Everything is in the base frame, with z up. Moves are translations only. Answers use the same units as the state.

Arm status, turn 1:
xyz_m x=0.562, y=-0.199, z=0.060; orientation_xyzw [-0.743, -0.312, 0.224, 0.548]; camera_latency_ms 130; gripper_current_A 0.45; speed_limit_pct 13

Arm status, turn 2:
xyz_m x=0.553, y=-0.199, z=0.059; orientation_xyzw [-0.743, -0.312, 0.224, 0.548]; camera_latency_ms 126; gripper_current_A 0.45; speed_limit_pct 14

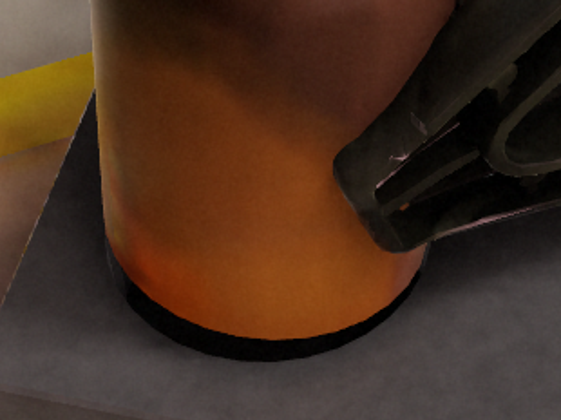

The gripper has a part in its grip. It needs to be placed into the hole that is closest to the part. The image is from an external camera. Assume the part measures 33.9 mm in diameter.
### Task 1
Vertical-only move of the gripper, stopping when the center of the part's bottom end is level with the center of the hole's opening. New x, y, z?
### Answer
x=0.553, y=-0.199, z=0.056
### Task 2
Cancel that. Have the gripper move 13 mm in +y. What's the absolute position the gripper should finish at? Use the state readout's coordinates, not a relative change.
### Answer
x=0.553, y=-0.186, z=0.059
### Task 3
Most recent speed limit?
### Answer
14%
